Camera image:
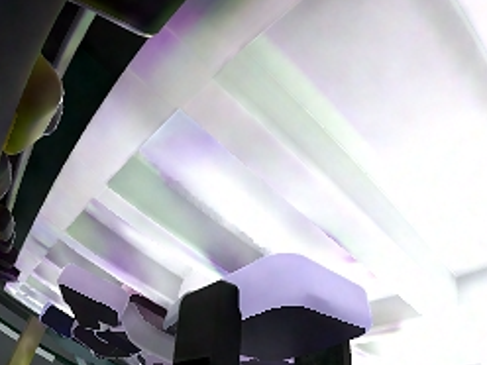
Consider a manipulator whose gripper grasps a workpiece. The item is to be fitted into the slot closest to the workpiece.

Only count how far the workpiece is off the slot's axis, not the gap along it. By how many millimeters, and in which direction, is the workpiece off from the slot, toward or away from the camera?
8.0 mm toward the camera

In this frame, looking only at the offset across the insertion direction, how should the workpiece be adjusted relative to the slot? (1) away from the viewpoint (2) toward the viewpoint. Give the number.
1

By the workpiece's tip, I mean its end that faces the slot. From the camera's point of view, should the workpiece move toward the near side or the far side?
Toward the far side.

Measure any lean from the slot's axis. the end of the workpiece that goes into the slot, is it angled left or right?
left

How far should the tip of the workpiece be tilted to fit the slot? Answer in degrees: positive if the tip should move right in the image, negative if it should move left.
+16°

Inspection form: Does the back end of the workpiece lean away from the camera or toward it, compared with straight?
The back end leans 2° toward the camera.

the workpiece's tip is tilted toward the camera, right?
no

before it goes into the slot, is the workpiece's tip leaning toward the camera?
no
